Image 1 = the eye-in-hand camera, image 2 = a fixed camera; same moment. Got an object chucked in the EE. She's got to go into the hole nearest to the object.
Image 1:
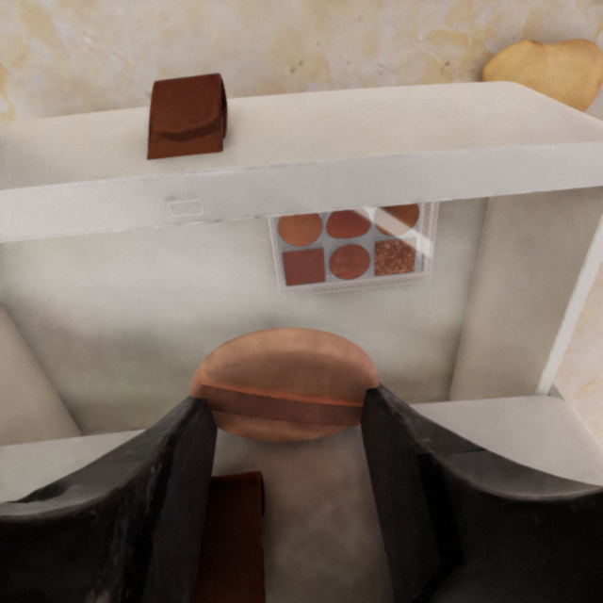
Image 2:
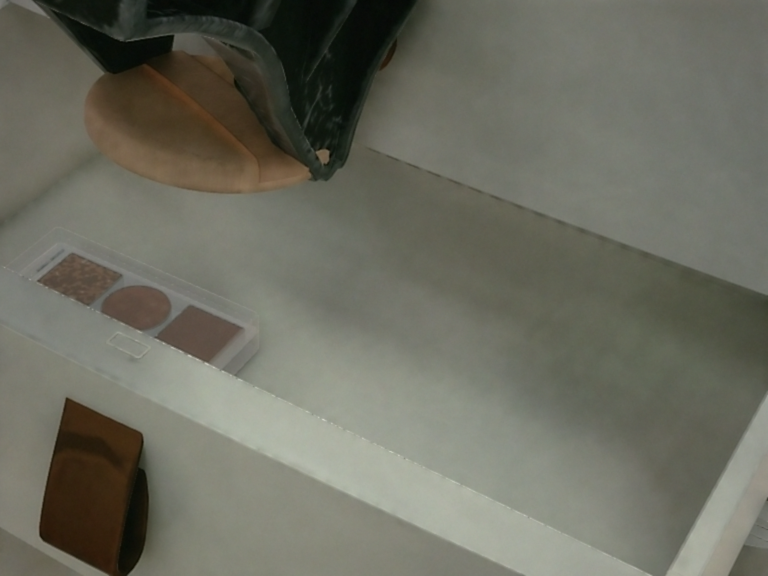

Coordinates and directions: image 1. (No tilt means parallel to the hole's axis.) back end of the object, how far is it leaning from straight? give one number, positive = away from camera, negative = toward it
+11°
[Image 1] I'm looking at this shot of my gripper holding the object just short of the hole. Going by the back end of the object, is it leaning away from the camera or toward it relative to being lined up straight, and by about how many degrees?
Away from the camera, 11°
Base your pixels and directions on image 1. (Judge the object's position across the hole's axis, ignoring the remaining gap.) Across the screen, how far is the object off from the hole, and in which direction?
22 mm to the right
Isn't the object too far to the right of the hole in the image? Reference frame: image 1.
Yes
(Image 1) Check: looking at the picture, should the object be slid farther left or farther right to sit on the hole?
Farther left
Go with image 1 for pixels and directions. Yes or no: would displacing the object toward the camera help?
Yes
